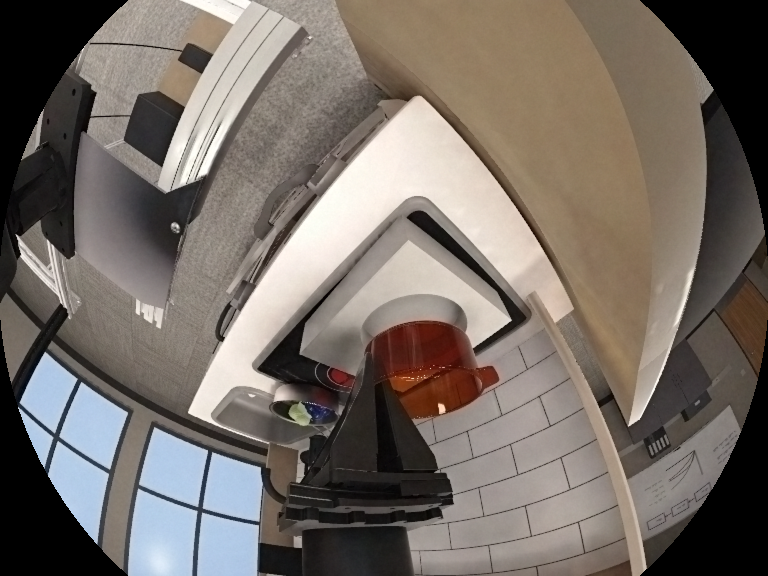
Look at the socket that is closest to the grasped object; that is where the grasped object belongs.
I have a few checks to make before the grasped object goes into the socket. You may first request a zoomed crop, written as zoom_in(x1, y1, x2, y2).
zoom_in(310, 210, 510, 410)
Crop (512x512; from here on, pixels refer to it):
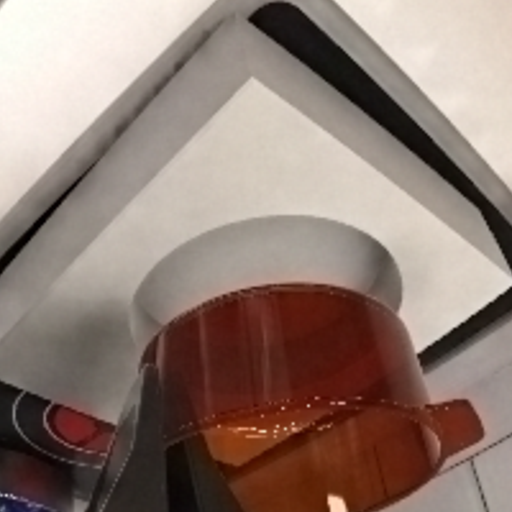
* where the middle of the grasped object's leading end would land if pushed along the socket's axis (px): (269, 332)
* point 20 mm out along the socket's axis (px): (278, 372)
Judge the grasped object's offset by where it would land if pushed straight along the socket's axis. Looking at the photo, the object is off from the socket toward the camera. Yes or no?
No
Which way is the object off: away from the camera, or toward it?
away
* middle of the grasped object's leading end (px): (275, 364)
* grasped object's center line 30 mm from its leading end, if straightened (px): (289, 453)
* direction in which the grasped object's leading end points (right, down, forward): [-0.03, -0.68, 0.73]
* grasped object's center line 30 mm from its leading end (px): (286, 455)
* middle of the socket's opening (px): (268, 318)
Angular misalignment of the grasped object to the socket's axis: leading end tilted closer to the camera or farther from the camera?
closer
